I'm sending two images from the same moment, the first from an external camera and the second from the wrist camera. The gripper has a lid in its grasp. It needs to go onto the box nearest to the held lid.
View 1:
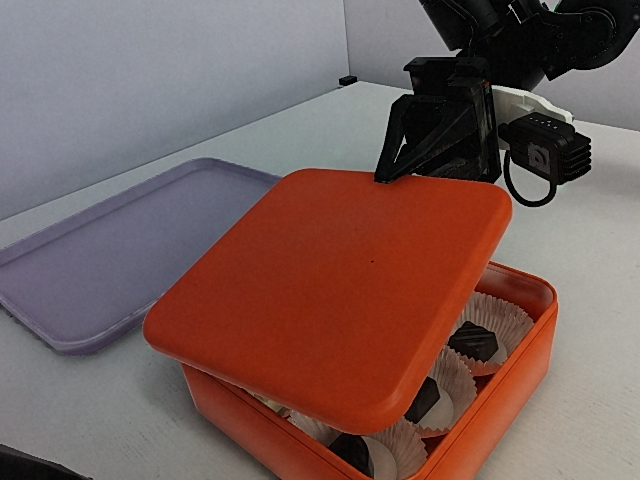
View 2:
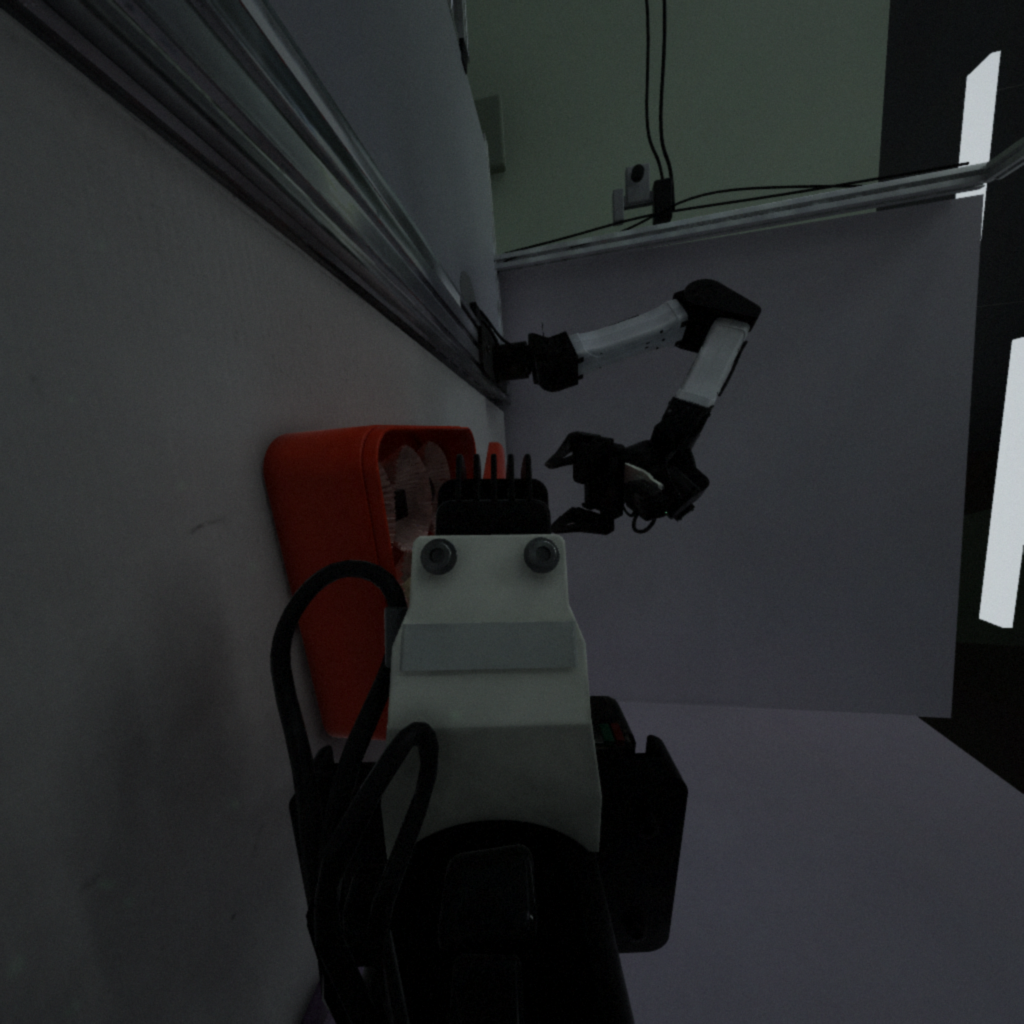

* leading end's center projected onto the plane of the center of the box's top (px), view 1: [331, 298]
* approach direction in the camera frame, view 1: [0.12, 0.84, 0.53]
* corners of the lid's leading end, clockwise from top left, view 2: [489, 437], [494, 607], [489, 795], [477, 506]
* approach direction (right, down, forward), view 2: [-0.98, 0.05, 0.17]
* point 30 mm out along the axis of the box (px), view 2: [494, 549]
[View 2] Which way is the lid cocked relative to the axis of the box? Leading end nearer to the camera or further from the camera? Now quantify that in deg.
11° nearer
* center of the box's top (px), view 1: [362, 310]
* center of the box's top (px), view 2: [455, 551]
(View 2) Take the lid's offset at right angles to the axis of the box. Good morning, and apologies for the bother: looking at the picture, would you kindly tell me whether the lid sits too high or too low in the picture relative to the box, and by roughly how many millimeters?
Too low, by 22.2 mm
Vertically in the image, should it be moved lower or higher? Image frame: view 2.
Higher
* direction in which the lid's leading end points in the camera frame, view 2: [-1.00, 0.02, -0.03]
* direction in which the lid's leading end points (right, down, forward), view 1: [0.29, 0.76, 0.58]
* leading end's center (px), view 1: [327, 269]
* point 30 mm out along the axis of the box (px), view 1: [359, 271]
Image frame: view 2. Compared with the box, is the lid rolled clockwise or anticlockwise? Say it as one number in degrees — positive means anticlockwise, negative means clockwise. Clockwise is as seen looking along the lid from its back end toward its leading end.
8
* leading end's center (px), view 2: [489, 579]
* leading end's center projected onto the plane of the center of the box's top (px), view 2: [459, 580]
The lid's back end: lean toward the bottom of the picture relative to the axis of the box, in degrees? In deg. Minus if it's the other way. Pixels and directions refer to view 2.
0
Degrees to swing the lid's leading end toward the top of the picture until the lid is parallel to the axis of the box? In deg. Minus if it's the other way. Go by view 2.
0
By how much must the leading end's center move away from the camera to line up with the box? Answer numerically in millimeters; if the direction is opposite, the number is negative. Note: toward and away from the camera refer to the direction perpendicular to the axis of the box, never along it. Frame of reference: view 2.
-10.8
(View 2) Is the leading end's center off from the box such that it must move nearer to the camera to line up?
yes
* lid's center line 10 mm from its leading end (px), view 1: [323, 257]
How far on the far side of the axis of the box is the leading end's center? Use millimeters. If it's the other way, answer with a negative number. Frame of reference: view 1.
15.8
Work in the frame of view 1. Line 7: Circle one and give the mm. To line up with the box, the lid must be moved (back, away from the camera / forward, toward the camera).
Forward, toward the camera, 15.8 mm
